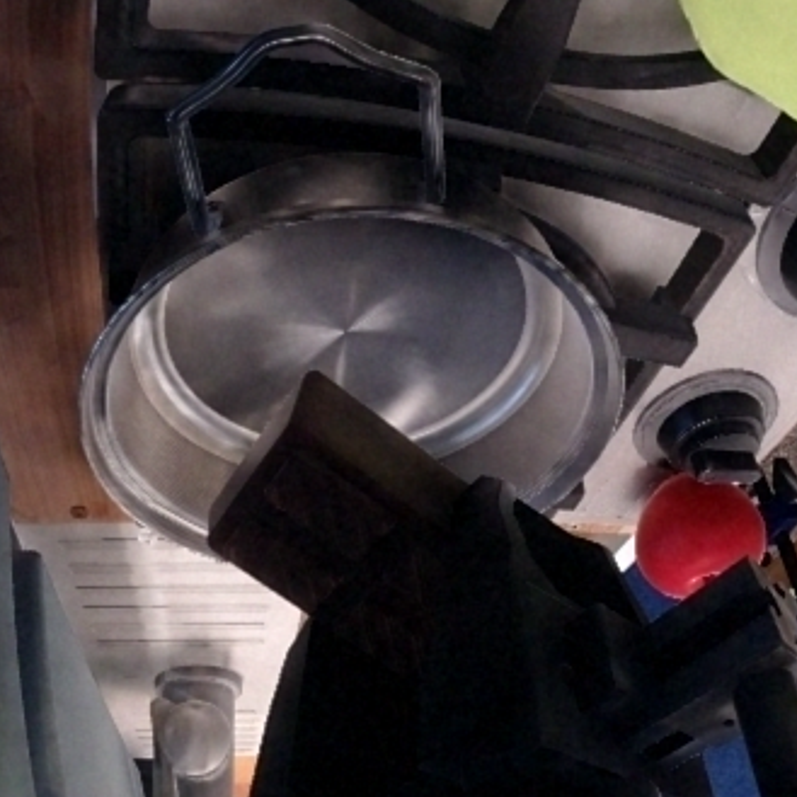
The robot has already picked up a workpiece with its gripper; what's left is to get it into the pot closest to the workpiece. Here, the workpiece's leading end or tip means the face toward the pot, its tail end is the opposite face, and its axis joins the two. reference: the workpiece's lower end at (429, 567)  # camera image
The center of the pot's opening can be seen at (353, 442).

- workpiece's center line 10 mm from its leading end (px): (420, 608)
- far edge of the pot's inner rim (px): (376, 570)
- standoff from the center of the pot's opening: 2.7 cm
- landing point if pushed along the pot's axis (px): (410, 438)

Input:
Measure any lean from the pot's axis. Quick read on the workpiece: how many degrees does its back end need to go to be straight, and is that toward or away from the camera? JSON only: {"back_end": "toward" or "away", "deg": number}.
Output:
{"back_end": "away", "deg": 24}

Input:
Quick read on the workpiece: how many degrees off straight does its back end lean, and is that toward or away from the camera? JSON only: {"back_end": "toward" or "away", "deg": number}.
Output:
{"back_end": "toward", "deg": 24}

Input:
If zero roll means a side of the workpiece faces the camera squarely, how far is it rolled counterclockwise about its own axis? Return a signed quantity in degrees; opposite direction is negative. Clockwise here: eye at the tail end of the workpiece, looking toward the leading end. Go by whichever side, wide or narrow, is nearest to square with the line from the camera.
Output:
-27

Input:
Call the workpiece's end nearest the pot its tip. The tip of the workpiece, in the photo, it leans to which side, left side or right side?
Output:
right

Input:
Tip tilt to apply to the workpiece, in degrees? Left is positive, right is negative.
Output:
+15°

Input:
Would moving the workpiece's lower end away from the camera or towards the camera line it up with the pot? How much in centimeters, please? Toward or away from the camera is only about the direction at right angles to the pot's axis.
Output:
towards, 0.1 cm

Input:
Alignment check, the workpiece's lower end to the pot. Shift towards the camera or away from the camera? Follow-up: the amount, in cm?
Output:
towards, 0.1 cm
